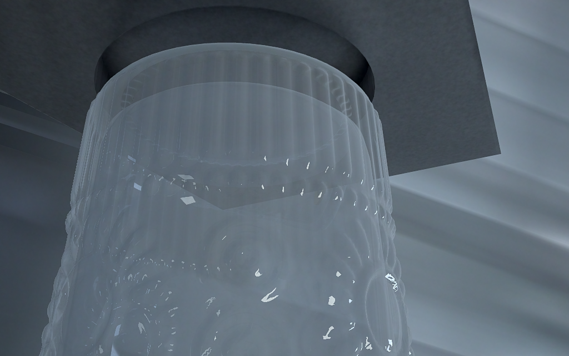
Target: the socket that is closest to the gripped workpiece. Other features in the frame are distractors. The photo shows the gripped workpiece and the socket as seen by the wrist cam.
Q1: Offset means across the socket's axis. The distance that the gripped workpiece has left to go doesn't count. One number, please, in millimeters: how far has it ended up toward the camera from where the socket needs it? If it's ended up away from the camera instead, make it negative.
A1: +3.2 mm
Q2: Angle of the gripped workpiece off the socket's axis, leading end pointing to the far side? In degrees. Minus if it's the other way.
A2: -1
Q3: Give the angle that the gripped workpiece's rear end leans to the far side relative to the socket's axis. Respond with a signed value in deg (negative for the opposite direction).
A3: 1
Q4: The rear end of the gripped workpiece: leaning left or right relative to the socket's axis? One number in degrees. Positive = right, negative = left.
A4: -1
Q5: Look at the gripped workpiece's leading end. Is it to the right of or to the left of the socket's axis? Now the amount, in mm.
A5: Right, 0.2 mm
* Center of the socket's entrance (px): (237, 101)
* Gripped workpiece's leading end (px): (238, 119)
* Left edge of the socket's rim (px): (98, 98)
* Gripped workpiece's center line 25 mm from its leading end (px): (235, 211)
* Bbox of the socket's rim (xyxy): [94, 5, 374, 160]
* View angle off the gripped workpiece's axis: 61°
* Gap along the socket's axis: 7.3 mm
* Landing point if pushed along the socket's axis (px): (238, 95)
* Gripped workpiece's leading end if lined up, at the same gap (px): (237, 125)
